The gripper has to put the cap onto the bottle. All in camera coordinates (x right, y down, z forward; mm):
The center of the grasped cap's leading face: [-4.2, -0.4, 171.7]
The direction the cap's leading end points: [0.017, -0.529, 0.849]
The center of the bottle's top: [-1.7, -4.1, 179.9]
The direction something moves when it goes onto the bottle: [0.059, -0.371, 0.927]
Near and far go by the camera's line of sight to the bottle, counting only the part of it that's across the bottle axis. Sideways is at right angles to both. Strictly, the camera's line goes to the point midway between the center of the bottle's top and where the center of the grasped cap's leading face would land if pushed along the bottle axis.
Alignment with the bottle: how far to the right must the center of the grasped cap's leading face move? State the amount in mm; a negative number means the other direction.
2
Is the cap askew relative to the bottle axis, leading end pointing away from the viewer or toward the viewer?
Toward
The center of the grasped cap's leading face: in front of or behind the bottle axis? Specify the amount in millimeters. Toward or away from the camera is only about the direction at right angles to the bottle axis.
1 mm behind
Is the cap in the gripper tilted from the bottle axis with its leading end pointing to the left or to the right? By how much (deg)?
4° left
